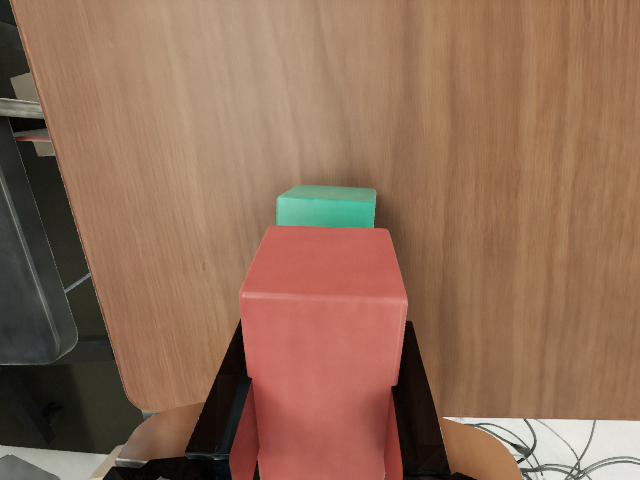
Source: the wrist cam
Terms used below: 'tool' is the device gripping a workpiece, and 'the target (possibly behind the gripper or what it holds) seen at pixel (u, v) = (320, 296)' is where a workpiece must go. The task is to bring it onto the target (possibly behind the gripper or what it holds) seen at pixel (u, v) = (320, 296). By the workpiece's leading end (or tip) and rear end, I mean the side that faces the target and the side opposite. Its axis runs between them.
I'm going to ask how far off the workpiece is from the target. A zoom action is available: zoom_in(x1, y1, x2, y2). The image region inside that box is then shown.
zoom_in(190, 120, 530, 460)
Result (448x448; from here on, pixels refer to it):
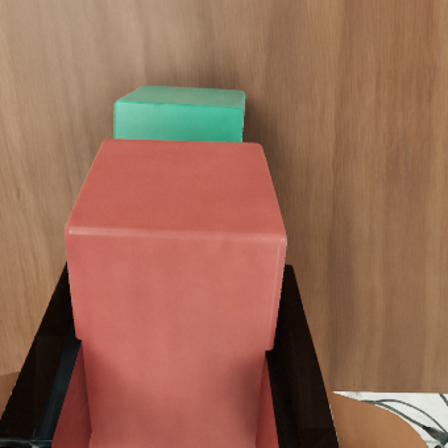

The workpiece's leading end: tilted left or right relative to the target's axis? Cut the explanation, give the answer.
left

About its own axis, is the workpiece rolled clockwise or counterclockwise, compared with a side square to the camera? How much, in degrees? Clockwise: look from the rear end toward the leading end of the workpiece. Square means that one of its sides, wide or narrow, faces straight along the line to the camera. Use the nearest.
3° counterclockwise
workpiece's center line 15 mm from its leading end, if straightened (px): [167, 309]
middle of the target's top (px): [171, 232]

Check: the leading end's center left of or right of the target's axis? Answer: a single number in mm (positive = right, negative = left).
4.4
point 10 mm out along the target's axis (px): [163, 252]

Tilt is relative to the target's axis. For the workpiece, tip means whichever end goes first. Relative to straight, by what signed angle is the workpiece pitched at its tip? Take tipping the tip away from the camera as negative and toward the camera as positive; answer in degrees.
+8°
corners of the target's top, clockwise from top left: [111, 99], [246, 108], [225, 352], [110, 335]
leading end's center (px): [180, 269]
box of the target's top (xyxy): [110, 99, 246, 352]

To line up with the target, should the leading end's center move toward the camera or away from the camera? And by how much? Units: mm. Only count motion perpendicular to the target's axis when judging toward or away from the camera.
2.5 mm toward
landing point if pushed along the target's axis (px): [186, 248]
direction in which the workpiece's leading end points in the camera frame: [0.07, -0.44, 0.90]
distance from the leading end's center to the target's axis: 5.0 mm
